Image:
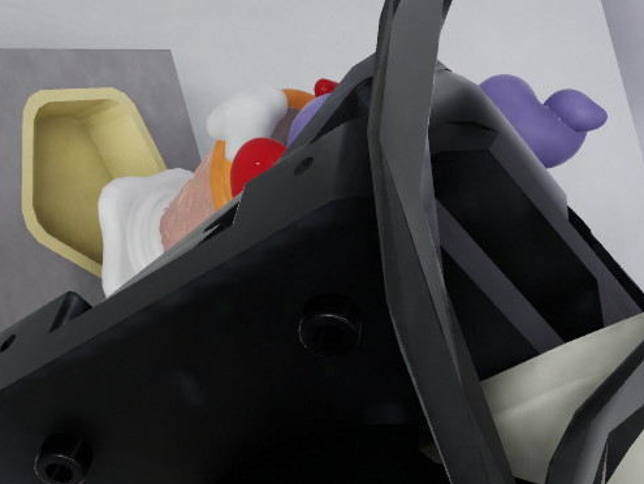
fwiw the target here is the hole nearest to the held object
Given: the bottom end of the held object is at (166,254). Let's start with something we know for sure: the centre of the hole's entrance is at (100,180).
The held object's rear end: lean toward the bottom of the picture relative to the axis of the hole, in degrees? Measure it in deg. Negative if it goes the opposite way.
-5
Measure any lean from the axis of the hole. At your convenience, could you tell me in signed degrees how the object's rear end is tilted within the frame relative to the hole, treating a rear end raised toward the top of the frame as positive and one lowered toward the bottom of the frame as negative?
+5°
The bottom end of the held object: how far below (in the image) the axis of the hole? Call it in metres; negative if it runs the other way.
0.0213
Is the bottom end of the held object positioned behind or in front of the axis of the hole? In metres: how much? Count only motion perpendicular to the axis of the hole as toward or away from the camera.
0.0030 m behind
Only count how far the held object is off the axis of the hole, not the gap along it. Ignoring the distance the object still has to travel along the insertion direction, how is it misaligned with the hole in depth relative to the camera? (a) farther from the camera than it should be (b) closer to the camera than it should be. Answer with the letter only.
a
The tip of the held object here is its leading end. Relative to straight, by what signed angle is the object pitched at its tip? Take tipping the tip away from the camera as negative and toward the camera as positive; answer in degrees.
-4°
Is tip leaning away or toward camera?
away
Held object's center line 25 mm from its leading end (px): (241,220)
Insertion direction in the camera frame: [-0.81, 0.30, 0.50]
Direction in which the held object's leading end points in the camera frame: [-0.74, 0.38, 0.56]
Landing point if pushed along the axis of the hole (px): (139,263)
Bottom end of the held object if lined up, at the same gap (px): (127,169)
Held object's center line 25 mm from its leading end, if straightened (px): (250,228)
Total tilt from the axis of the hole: 7°
